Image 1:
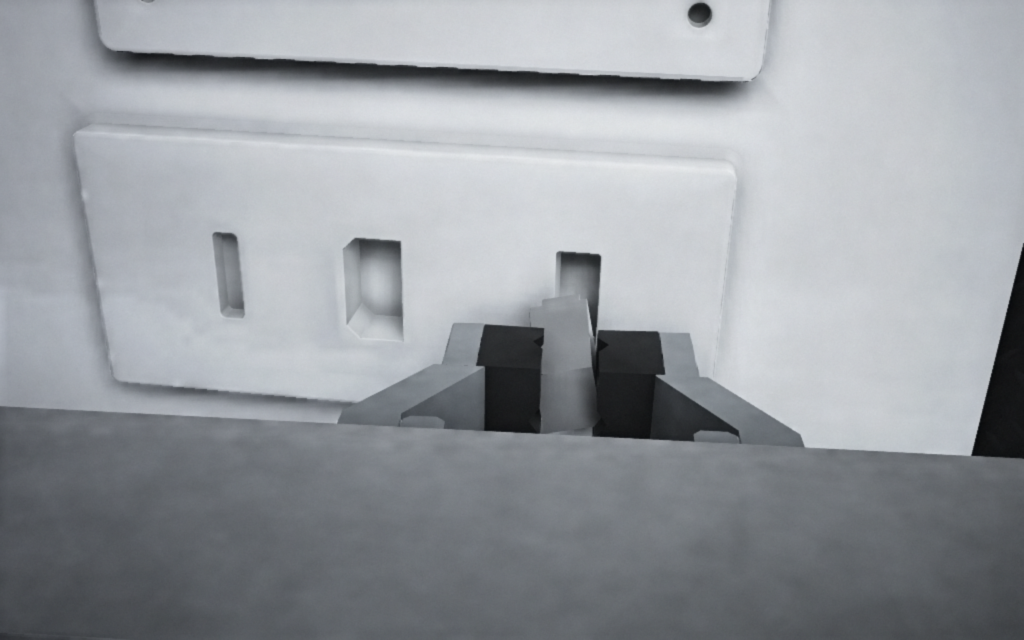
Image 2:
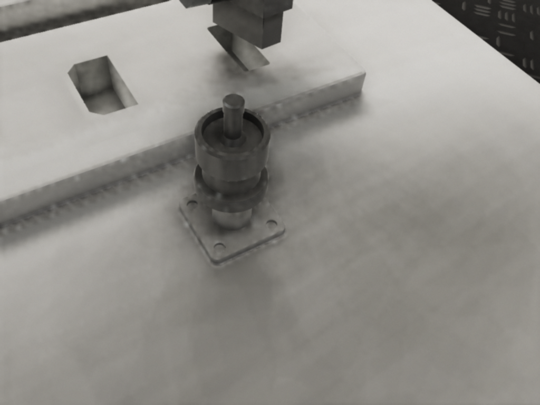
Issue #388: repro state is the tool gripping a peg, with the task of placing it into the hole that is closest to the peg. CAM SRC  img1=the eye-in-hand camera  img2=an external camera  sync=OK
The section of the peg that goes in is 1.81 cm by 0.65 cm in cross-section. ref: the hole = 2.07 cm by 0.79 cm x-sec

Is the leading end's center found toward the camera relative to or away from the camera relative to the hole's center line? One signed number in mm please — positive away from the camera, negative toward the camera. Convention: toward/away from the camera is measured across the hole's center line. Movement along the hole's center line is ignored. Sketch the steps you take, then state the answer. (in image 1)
Image 1: leading end at (569, 346), hole at (576, 306)
Image 2: leading end at (246, 31), hole at (237, 45)
Let g be the gap along the axis, d the offset away from image 1's camera, and s the offset to the right in image 1
s ≈ 0.3 mm
In image 1 it looks 6.9 mm out along the axis: 0.42 g + 0.91 d = 6.9
In image 2 it looks 3.3 mm out along the axis: 0.81 g - 0.54 d + 0.22 s = 3.3
Solving: g = 6.9 mm, d = 4.4 mm
Answer: 4.4
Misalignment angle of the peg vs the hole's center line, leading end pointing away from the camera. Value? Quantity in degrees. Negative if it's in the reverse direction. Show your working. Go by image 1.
If it were straight, the peg would be seen about 27° from end-on
It's seen about 19° from end-on
Its tail end leans 27 - 19 = 8° toward the camera, so its leading end points away from the camera
Answer: 8
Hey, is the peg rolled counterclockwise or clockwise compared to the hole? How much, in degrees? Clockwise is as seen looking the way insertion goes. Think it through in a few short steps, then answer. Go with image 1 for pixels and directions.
Across its leading end, its midline runs from (551, 348) to (587, 343)
Matched to the hole, that would run from (550, 345) to (588, 347)
So it's rolled about 13° counterclockwise
Answer: Counterclockwise, 13°
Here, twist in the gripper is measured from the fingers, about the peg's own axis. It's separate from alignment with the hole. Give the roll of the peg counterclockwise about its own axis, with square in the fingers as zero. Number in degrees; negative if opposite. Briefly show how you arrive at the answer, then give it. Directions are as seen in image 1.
Across its leading end, its midline runs from (551, 348) to (587, 343)
Square in the fingers, that would run from (550, 345) to (588, 346)
So it's rolled about 12° counterclockwise
Answer: 12
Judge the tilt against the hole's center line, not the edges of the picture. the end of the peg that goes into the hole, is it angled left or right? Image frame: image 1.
left
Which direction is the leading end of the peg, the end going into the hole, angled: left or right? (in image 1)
left
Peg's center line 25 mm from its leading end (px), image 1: (568, 399)
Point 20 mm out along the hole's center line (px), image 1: (565, 357)
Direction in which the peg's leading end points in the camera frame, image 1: [0.06, -0.30, 0.95]
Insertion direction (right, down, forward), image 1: [0.14, -0.42, 0.90]
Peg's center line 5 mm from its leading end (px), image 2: (246, 12)
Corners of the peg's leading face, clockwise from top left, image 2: (212, 22), (231, 15), (280, 42), (261, 49)
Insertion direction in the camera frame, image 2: [-0.08, 0.61, 0.79]
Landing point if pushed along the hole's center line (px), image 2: (244, 54)
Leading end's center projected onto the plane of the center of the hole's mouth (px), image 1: (572, 329)
